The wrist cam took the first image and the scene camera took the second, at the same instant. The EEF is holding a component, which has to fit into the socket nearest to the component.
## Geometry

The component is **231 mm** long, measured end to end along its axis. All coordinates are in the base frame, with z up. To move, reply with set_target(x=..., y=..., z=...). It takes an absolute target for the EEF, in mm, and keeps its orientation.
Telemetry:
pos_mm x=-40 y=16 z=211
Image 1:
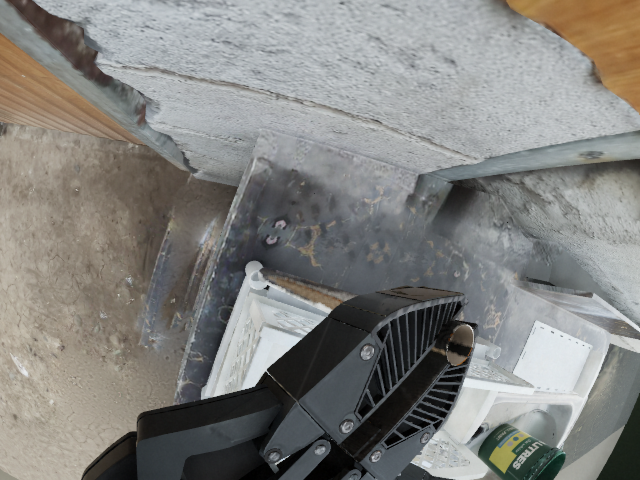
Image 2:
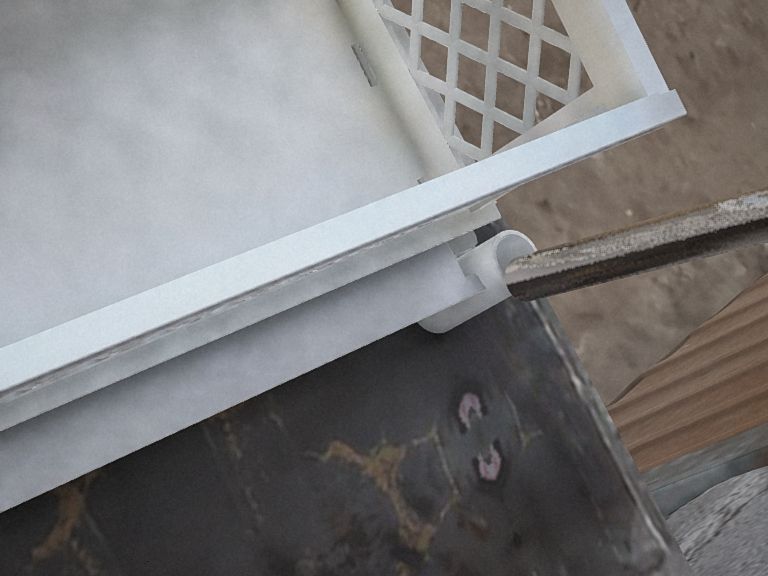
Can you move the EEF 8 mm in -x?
set_target(x=-48, y=16, z=211)

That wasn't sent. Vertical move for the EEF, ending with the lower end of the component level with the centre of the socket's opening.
set_target(x=-40, y=16, z=208)
